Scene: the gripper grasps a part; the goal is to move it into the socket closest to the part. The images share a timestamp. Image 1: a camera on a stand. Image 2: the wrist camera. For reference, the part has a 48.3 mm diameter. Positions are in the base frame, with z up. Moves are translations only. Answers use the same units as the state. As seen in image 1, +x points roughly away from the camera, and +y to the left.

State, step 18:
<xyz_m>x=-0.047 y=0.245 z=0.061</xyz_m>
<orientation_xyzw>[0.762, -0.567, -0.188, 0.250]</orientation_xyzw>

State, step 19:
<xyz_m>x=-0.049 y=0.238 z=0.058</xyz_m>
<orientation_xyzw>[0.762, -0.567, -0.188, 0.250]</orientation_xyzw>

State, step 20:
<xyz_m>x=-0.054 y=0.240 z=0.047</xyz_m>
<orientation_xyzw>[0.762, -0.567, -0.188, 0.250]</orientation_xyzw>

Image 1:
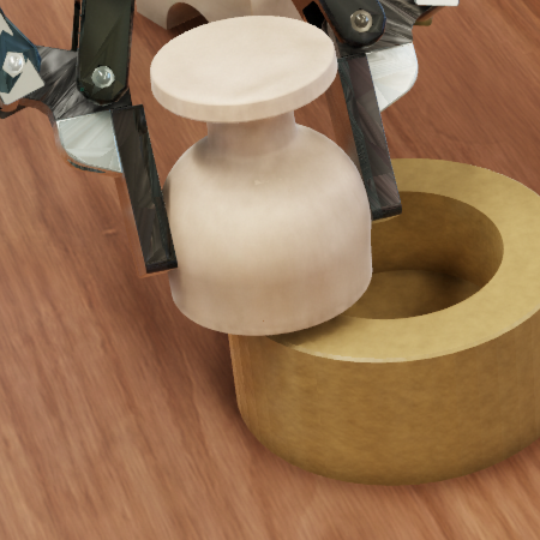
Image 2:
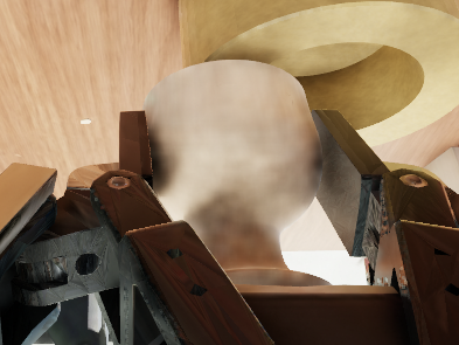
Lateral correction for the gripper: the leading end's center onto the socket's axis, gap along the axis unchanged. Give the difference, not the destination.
x=0.011 y=-0.028 z=0.000
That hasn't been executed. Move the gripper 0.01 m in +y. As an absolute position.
x=-0.054 y=0.250 z=0.047
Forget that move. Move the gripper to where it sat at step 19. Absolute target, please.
x=-0.049 y=0.238 z=0.058
